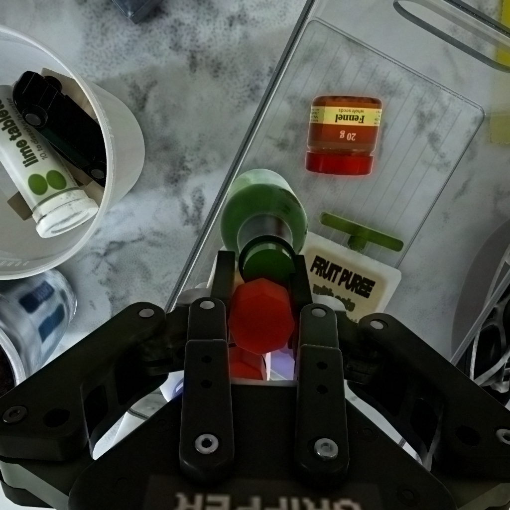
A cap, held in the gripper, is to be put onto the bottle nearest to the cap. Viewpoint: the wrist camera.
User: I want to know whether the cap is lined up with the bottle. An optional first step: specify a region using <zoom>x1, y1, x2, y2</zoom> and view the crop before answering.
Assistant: <zoom>160, 240, 330, 410</zoom>
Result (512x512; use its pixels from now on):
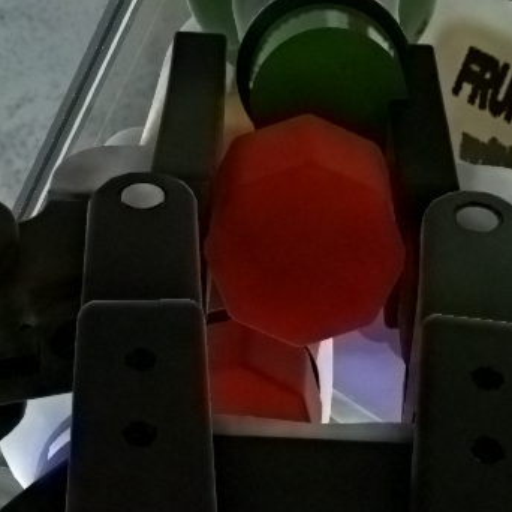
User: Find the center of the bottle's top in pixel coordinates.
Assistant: (328, 103)
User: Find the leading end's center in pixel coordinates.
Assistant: (302, 206)
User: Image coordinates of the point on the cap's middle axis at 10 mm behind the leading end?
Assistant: (303, 241)
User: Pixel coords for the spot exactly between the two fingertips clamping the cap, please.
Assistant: (301, 99)
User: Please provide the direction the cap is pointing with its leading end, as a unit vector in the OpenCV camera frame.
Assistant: [-0.01, -0.30, 0.95]
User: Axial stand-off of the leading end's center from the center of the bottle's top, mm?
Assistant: 5 mm
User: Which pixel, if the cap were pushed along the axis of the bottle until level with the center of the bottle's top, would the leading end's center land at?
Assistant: (301, 191)
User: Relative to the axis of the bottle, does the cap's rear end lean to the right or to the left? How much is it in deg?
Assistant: 0°
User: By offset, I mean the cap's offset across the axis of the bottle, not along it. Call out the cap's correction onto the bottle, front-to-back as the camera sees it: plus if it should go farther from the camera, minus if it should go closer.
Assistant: -11 mm
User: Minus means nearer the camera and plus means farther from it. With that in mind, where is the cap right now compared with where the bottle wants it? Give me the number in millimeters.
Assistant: +11 mm
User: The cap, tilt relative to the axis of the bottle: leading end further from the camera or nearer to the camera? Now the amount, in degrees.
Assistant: 3° nearer
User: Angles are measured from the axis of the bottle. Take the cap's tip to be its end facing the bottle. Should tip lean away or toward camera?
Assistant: away
